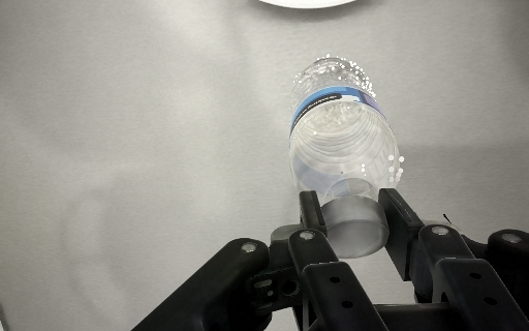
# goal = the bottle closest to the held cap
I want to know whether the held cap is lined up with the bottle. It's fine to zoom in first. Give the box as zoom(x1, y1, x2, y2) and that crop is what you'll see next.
zoom(270, 150, 390, 270)
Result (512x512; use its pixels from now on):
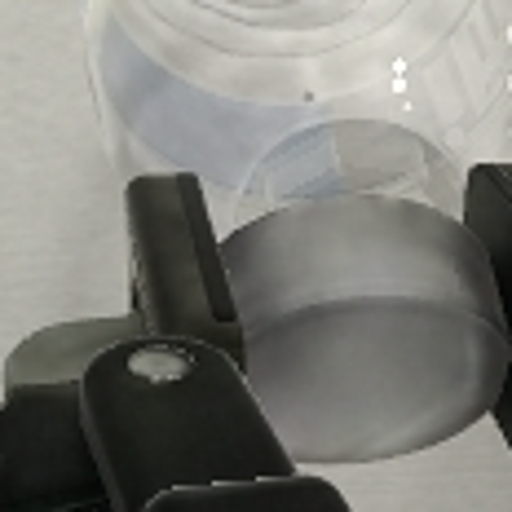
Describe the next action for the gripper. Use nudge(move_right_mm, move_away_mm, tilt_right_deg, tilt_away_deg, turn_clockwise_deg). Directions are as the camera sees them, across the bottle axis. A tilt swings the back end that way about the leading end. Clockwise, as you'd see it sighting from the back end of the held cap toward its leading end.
nudge(2.7, 4.9, 0, -21, 0)
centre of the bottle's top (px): [359, 263]
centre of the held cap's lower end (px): [336, 284]
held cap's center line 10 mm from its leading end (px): [352, 371]
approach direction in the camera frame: [0.09, -0.44, 0.89]
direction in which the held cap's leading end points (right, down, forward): [-0.01, -0.73, 0.69]
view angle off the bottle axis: 34°
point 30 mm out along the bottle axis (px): [398, 447]
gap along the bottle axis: 10.5 mm
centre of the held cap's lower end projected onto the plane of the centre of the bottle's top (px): [325, 228]
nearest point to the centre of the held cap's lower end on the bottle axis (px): [372, 320]
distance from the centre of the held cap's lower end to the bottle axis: 5.6 mm
